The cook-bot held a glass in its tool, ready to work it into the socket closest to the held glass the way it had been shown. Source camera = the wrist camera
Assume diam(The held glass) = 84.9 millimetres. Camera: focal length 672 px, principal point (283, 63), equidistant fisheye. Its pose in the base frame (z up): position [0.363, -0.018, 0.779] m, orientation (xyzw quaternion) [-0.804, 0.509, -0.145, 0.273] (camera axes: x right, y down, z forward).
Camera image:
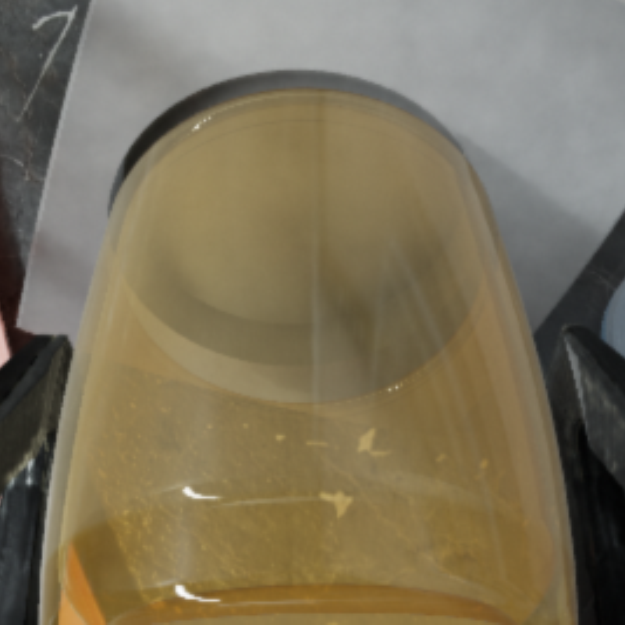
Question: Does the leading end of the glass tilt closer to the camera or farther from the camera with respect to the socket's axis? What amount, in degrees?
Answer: 7° farther
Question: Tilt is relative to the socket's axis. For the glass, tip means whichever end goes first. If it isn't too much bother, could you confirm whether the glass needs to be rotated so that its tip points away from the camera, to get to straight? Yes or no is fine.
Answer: No
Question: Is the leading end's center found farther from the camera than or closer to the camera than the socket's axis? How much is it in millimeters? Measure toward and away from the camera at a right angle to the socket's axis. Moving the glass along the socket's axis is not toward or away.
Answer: 0 mm
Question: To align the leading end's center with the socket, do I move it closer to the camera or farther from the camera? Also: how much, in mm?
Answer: 0 mm
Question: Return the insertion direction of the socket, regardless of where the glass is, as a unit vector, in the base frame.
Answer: [0.77, 0.39, -0.51]
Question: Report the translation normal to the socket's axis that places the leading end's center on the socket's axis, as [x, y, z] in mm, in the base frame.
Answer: [-0.5, 1.3, 0.2]
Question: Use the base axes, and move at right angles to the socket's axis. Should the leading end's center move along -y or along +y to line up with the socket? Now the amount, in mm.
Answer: 1 mm +y
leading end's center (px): (302, 272)
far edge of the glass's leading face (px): (303, 408)
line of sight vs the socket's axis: 39°
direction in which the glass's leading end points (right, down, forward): [0.01, -0.29, 0.96]
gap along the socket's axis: 10 mm
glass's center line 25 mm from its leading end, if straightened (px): (303, 359)
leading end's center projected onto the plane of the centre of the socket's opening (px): (301, 243)
